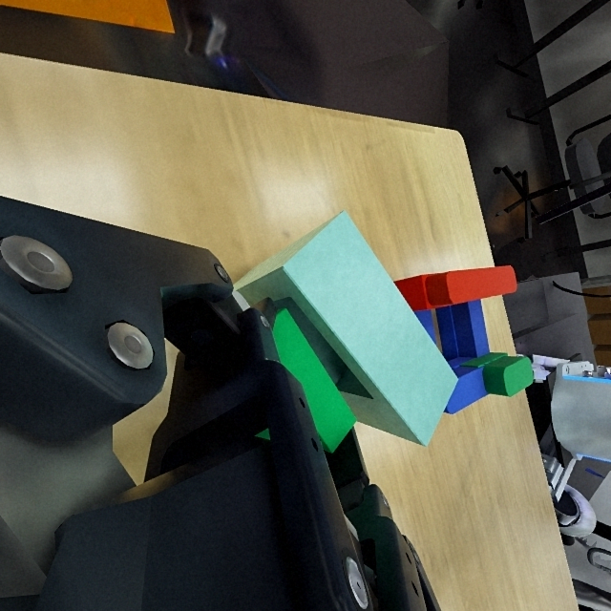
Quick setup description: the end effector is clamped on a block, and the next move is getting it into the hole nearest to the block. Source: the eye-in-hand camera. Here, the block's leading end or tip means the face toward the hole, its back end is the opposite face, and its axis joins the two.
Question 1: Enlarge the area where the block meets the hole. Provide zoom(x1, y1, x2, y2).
zoom(190, 200, 450, 460)
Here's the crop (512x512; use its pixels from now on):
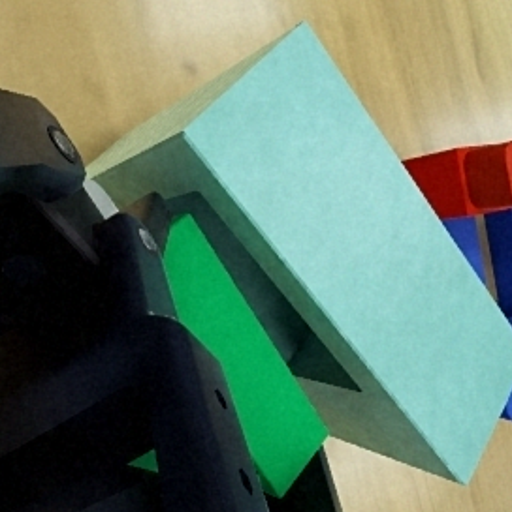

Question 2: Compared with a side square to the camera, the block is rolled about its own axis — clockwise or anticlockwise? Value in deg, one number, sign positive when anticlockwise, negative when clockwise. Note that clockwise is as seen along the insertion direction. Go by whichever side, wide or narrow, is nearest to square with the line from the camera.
-24.0

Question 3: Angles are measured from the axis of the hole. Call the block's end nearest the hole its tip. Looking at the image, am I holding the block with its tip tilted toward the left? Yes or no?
No

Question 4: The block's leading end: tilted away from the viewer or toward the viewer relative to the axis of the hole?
Away

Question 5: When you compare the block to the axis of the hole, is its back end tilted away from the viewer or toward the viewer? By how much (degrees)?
Toward, 6.4 degrees
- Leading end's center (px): (225, 326)
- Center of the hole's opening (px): (246, 296)
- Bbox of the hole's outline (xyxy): [138, 189, 364, 393]
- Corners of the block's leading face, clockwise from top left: (129, 227), (189, 211), (331, 435), (253, 412)
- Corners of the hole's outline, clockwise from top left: (138, 207), (198, 189), (364, 393), (281, 372)
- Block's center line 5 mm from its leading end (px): (212, 339)
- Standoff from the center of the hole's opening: 10 mm
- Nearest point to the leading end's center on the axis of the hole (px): (222, 326)
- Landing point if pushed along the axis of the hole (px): (250, 296)
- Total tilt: 8.7 degrees
